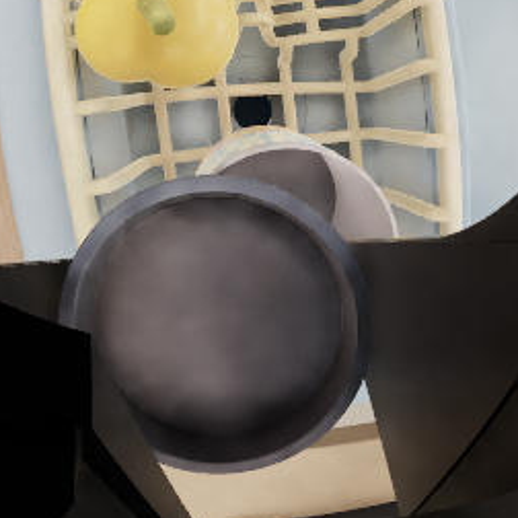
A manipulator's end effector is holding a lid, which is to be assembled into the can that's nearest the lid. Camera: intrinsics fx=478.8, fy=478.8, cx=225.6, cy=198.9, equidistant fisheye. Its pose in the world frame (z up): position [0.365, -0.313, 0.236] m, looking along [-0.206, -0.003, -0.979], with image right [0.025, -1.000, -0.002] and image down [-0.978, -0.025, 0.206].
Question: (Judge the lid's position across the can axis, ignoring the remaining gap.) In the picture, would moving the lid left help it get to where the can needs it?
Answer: No

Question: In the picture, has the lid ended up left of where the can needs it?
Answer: Yes

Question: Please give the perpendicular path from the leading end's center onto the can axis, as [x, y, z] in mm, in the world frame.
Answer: [8.0, -18.3, 0.0]

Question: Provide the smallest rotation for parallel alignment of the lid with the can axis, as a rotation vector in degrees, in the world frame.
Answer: [3, -11, 0]

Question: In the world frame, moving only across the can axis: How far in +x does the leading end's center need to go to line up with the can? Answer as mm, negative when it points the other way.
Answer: +8.0

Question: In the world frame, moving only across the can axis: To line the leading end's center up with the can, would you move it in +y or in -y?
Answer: -y

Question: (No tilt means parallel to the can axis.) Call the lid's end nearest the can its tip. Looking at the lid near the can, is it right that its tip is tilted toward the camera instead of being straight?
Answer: No

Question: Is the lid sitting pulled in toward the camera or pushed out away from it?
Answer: Pushed out away from the camera, 4.7 mm.

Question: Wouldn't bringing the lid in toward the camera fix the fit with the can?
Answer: Yes
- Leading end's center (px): [216, 323]
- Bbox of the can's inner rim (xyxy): [175, 148, 394, 358]
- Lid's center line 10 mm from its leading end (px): [212, 337]
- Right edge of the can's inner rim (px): [395, 243]
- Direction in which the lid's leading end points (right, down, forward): [0.04, -0.02, 1.00]
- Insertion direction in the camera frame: [0.00, -0.21, 0.98]
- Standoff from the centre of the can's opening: 21.4 mm
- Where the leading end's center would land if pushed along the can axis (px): [217, 287]
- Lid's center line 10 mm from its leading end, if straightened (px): [215, 345]
